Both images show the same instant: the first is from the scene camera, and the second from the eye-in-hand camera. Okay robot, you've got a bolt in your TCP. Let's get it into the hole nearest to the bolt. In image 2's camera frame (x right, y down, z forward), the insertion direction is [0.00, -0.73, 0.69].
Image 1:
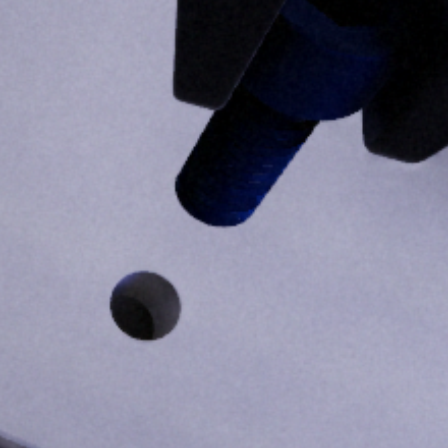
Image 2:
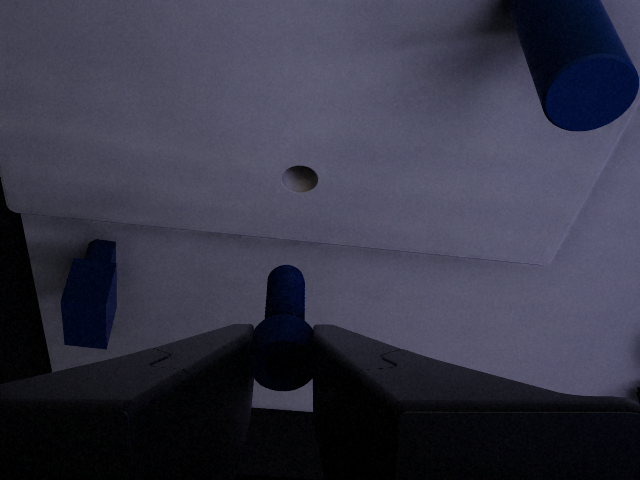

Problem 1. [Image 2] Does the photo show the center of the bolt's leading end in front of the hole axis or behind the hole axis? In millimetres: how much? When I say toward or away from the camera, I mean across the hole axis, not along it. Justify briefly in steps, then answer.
Image 2: leading end at (286, 280), hole at (299, 179)
Image 1: leading end at (214, 195), hole at (145, 305)
Let g be the gap along the axis, d the offset away from image 2's camera, and s the offset to the right in image 2
s ≈ -2.3 mm
In image 2 it looks 21.9 mm out along the axis: 0.67 g + 0.74 d + 0.01 s = 21.9
In image 1 it looks 12.2 mm out along the axis: 0.31 g - 0.82 d + 0.49 s = 12.2
Solving: g = 35.7 mm, d = -2.7 mm
So: in front, 2.7 mm
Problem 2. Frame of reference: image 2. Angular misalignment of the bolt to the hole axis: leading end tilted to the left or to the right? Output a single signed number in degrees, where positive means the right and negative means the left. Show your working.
Leading end at (286, 280)
20 mm back along its center line: (283, 338)
If it were straight, that would be at (283, 356)
The difference has a component of 0.3 px to the right
At about 5.08 px/mm, that's 0.3 / 5.08 = 0.1 mm
Its rear end leans asin(0.1 / 20) = 0° that way
So: 0
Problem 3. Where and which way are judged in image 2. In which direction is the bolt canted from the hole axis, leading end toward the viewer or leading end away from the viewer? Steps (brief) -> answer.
If it were straight, the bolt would be seen about 50° from end-on
It's seen about 34° from end-on
Its rear end leans 50 - 34 = 16° toward the viewer, so its leading end points away from the viewer
So: away
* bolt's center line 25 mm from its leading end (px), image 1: (326, 22)
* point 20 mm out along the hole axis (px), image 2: (298, 236)
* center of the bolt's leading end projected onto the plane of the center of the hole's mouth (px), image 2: (290, 171)
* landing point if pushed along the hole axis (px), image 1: (133, 280)
